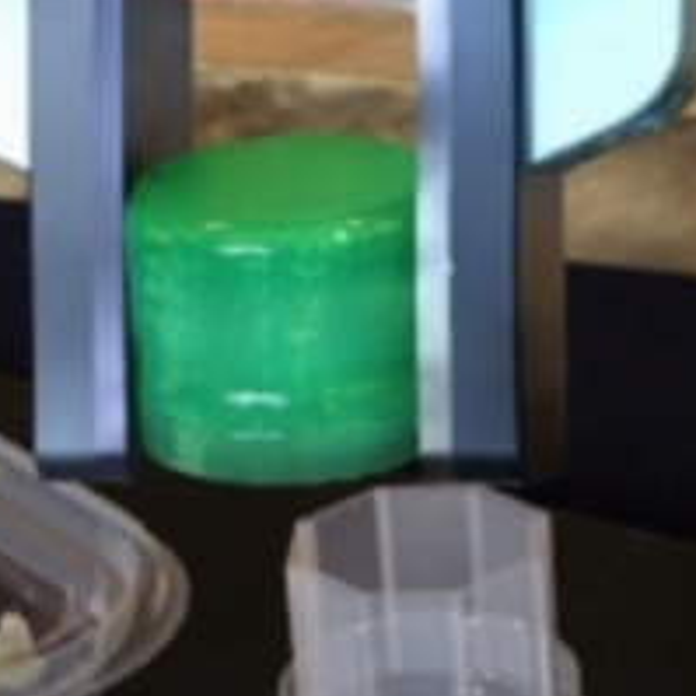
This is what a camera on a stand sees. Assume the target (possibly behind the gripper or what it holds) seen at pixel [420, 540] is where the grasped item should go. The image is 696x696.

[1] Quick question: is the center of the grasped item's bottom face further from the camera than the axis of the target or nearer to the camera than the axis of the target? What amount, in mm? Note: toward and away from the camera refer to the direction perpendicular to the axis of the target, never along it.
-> 5.9 mm further

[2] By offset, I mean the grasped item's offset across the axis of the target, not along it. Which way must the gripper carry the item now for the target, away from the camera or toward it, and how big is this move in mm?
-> Toward the camera, 5.9 mm.

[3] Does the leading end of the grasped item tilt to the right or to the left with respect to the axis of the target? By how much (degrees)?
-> 1° left

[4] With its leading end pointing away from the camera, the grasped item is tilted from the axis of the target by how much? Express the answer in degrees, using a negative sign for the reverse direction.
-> -4

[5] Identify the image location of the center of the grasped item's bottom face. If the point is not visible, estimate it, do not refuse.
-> [300, 425]

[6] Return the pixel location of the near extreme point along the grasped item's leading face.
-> [304, 486]

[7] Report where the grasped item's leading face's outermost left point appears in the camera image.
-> [136, 436]

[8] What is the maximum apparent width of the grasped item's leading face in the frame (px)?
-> 330

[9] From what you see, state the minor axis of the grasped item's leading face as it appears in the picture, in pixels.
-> 118

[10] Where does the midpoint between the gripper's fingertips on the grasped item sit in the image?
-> [306, 479]

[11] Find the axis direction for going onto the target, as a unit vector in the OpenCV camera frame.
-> [0.11, 0.89, 0.45]

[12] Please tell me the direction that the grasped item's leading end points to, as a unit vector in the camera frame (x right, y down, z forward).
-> [0.09, 0.92, 0.39]

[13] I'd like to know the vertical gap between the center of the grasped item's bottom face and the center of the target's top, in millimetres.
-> 7.7

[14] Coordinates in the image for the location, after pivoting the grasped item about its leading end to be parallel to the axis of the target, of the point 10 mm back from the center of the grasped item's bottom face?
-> [289, 305]

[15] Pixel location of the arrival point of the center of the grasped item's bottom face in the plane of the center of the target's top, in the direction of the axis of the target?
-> [309, 515]
